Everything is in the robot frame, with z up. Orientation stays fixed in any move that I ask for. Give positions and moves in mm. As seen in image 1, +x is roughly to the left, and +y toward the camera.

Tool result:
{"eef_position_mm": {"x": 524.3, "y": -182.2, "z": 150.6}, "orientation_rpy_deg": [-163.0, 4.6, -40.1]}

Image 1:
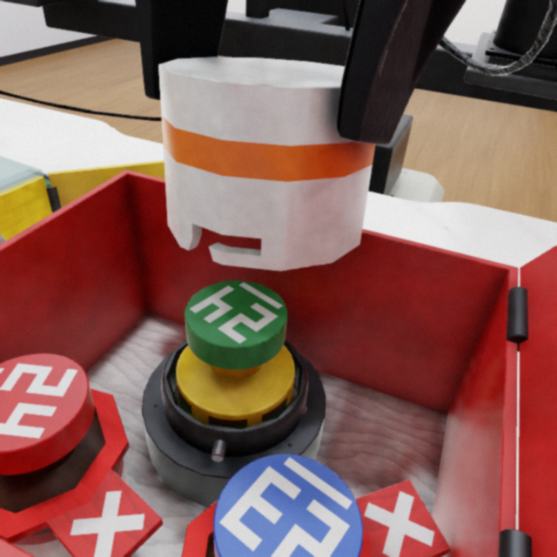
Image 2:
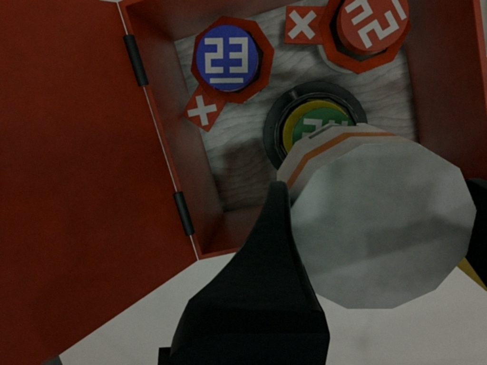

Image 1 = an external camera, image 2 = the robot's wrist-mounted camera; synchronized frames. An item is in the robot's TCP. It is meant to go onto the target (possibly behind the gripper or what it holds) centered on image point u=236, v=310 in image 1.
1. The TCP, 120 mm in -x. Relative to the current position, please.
{"x": -120.0, "y": 0.0, "z": 0.0}
